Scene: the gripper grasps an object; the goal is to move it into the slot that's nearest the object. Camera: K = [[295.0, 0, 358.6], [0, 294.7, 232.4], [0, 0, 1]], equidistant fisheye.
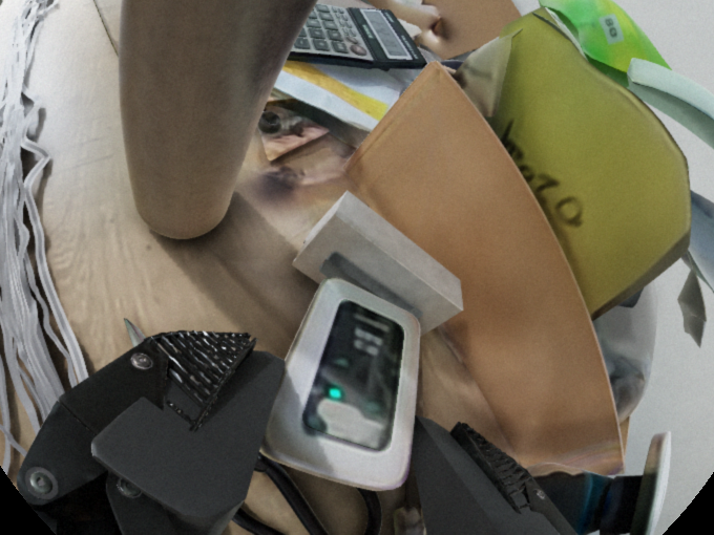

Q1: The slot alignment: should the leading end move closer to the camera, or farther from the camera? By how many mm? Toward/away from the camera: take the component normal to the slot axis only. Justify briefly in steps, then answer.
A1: Leading end at [370, 301], slot at [372, 292]
Gap along the axis ≈ 0.5 mm
Pushed straight in, it lands at [370, 300]
Its miss has a component of 8.0 px farther from the camera
Scale that way ≈ 1.25 px/mm
Offset = 8.0 / 1.25 = 6.4 mm
Answer: closer, 6.4 mm
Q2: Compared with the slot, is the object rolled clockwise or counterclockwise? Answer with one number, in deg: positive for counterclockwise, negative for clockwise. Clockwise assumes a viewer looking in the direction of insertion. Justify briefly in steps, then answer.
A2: Across its leading end, its midline runs from [330, 281] to [408, 319]
Matched to the slot, that would run from [334, 276] to [403, 323]
So it's rolled about 11° counterclockwise
Answer: 11
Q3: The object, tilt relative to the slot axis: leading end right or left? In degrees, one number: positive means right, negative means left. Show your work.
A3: Leading end at [370, 301]
50 mm back along its center line: [352, 377]
If it were straight, that would be at [353, 378]
The difference has a component of 0.7 px left
At about 2.24 px/mm, that's 0.7 / 2.24 = 0.3 mm
Its back end leans asin(0.3 / 50) = 0° that way
Answer: 0
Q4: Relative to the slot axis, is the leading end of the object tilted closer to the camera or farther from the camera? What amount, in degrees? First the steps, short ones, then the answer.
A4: If it were straight, the object would be seen about 46° from end-on
It's seen about 46° from end-on
Its back end leans 46 - 46 = 0°
Answer: 0°
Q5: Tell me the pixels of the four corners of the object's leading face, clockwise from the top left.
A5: [335, 273], [414, 312], [401, 325], [325, 289]
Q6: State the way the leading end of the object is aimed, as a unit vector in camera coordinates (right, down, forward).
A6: [0.19, -0.53, 0.83]
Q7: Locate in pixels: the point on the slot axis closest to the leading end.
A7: [372, 293]
